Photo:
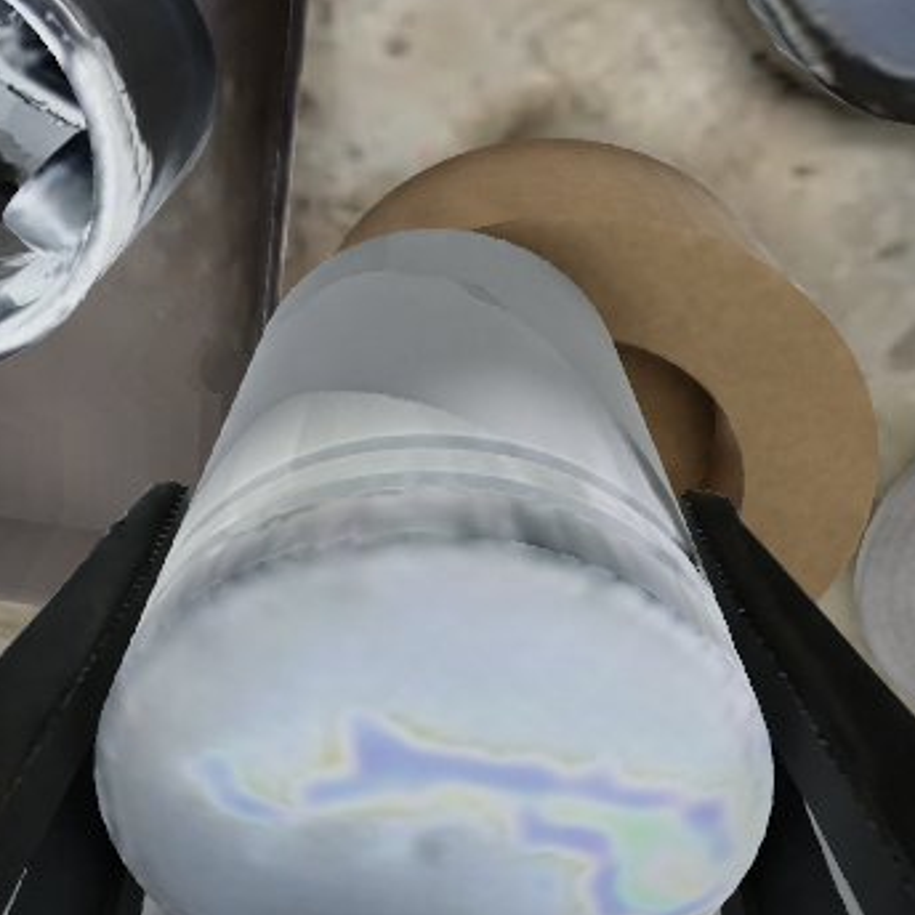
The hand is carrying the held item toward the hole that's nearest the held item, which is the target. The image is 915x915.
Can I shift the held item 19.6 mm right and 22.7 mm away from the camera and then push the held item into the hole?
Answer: Yes. It's already straight, so go ahead.

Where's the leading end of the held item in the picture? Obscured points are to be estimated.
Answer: (435, 403)

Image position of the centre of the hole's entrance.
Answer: (566, 494)

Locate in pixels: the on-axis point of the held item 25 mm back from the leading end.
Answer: (436, 517)

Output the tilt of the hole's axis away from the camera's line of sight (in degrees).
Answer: 41

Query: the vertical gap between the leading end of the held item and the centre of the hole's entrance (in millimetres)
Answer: 4.2

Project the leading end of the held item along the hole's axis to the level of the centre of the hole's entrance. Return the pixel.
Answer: (435, 387)

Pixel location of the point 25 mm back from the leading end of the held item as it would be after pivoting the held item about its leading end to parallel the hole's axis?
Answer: (431, 516)

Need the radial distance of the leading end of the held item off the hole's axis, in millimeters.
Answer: 30.0
